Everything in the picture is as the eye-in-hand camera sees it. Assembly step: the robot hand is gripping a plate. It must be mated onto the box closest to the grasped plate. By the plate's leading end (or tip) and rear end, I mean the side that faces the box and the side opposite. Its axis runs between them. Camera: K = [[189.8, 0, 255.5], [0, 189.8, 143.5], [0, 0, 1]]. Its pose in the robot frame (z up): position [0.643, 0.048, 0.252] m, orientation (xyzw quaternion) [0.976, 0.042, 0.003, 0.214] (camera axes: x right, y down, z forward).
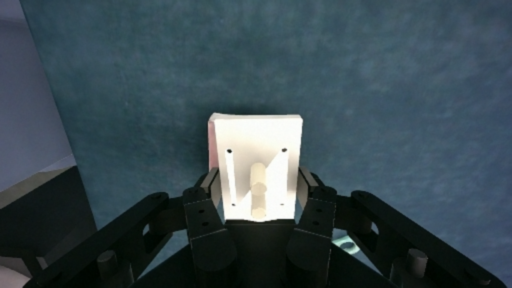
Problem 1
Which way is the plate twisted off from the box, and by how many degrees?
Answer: Counterclockwise, 6°

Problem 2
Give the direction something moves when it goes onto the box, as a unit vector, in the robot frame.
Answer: [0.00, 0.00, -1.00]

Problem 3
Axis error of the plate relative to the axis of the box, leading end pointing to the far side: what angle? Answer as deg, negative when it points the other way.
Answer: 1

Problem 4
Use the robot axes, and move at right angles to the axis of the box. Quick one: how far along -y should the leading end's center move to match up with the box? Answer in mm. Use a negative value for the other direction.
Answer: -1

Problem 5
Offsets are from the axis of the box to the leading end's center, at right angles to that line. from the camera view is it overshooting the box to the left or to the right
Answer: to the right

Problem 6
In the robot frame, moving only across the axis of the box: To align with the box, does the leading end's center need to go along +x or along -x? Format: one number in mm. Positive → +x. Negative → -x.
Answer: -17

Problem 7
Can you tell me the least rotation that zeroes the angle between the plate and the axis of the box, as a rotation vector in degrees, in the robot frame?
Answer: [1, 0, 0]

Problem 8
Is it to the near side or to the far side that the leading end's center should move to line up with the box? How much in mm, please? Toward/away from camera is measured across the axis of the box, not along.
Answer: Near side, 1 mm

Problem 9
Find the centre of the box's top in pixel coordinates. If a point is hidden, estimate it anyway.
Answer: [238, 164]

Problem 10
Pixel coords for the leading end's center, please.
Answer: [258, 173]

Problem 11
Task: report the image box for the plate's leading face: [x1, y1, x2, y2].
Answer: [216, 114, 299, 219]

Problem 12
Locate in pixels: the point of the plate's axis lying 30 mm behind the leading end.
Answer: [259, 198]

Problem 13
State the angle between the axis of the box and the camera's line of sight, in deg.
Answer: 31°

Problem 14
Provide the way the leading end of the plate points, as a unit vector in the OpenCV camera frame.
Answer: [0.00, -0.41, 0.91]

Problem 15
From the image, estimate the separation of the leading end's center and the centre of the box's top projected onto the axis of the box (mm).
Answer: 11 mm

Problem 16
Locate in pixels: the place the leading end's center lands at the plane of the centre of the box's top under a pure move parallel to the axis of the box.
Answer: [258, 166]
